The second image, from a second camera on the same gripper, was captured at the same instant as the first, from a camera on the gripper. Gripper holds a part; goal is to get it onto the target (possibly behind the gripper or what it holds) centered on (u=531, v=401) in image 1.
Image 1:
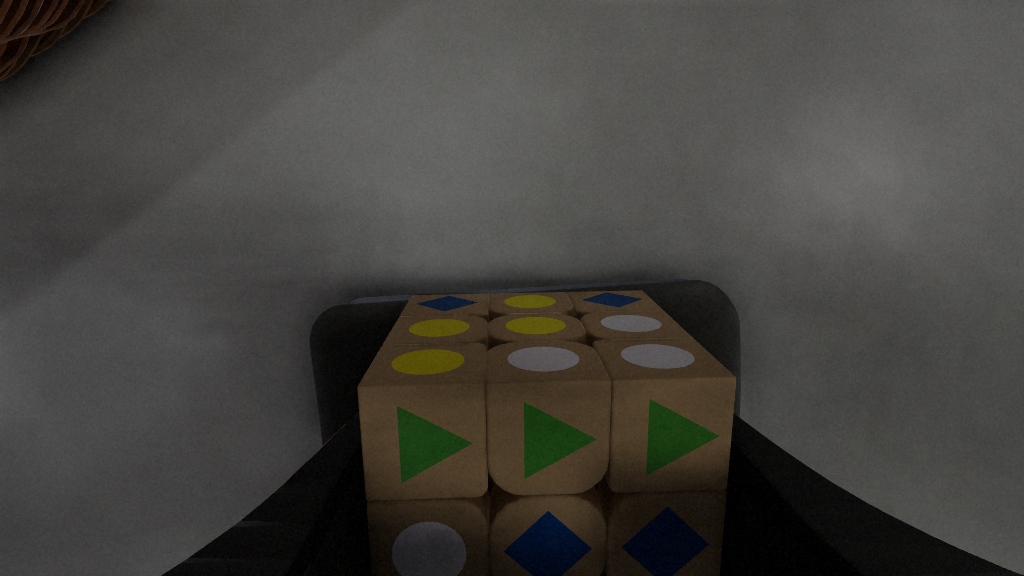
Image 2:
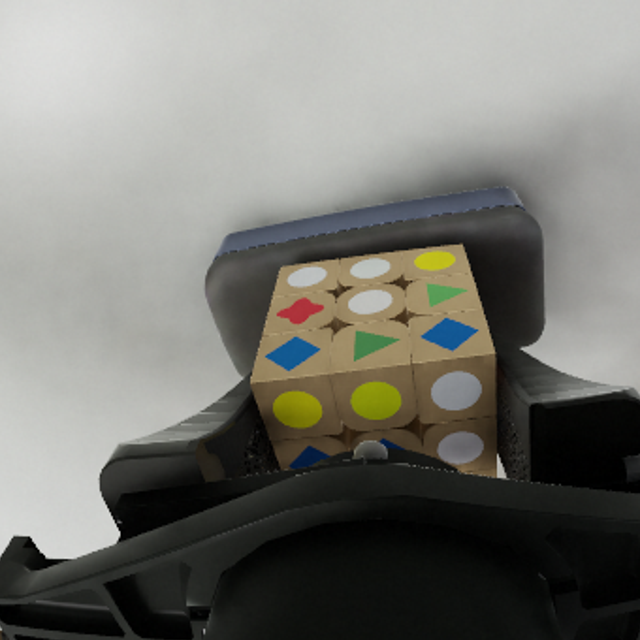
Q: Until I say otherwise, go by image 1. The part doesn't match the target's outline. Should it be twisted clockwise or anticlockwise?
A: anticlockwise
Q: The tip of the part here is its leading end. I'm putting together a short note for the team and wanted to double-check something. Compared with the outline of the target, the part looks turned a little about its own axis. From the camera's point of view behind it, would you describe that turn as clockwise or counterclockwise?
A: Clockwise
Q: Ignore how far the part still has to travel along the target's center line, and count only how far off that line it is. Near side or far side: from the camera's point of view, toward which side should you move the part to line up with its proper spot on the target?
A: Far side
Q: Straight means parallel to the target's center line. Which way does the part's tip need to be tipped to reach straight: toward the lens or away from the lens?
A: Away from the lens, by 4.9°.
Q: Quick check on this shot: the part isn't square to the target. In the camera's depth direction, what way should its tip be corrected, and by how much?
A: Away from the camera, 4.9°
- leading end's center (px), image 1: (528, 400)
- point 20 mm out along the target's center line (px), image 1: (536, 431)
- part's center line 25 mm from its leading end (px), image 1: (535, 450)
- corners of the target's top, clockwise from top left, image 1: (309, 320), (738, 290), (740, 476), (332, 507)
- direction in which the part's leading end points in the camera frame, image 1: [-0.03, -0.23, 0.97]
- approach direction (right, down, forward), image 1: [-0.02, -0.15, 0.99]
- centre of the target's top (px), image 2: (378, 315)
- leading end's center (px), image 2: (382, 330)
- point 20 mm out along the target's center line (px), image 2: (379, 355)
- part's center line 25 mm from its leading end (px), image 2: (383, 378)
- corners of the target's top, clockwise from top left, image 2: (196, 282), (539, 221), (542, 346), (247, 393)
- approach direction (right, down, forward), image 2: [-0.07, -0.64, 0.77]
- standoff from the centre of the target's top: 5.6 mm
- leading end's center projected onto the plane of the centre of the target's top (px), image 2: (382, 320)
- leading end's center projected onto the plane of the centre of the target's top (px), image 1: (527, 392)
